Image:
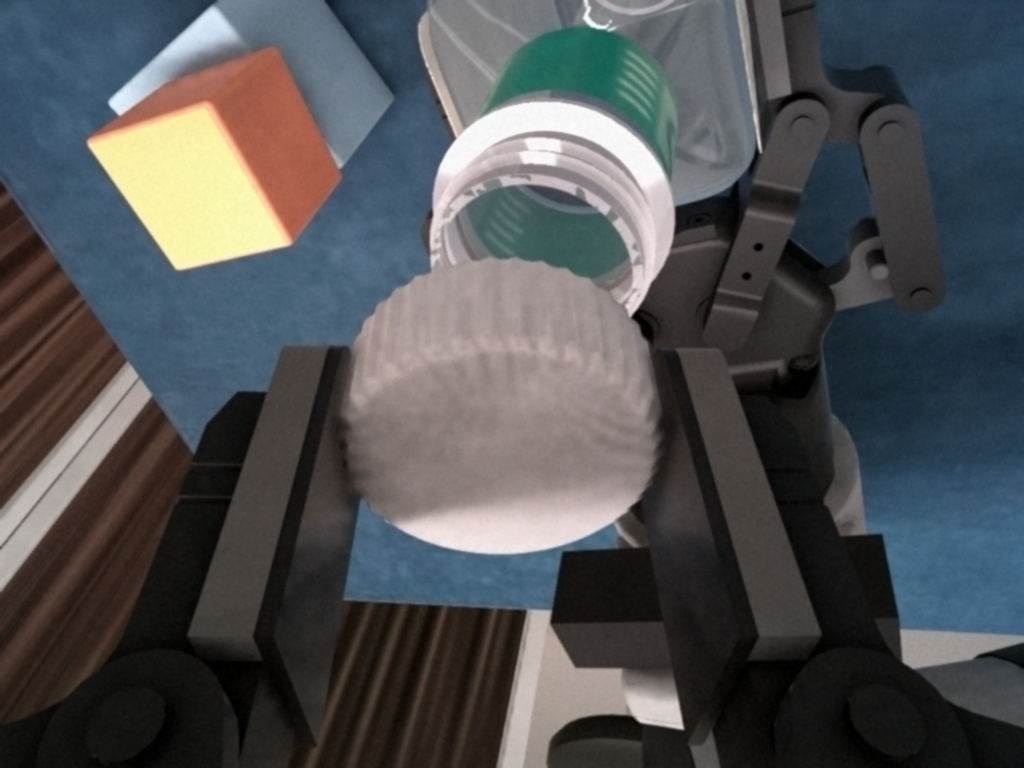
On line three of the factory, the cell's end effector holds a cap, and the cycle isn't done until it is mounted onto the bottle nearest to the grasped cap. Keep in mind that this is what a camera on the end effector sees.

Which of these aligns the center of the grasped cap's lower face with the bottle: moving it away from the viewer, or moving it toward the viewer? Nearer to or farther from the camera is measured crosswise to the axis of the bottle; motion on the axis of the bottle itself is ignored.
toward
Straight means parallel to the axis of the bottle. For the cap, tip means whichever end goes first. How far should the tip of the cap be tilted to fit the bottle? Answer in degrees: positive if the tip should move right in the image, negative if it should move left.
+11.3°
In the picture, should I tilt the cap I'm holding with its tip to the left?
No
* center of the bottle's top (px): (534, 274)
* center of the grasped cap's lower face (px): (500, 380)
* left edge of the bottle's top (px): (430, 243)
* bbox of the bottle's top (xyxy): [430, 174, 643, 356]
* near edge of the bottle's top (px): (562, 179)
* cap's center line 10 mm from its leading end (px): (501, 440)
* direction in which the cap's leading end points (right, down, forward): [-0.01, -0.68, 0.73]
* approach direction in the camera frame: [0.19, -0.67, 0.72]
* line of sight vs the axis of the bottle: 35.5°
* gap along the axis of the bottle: 20 mm
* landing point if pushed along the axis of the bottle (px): (528, 288)
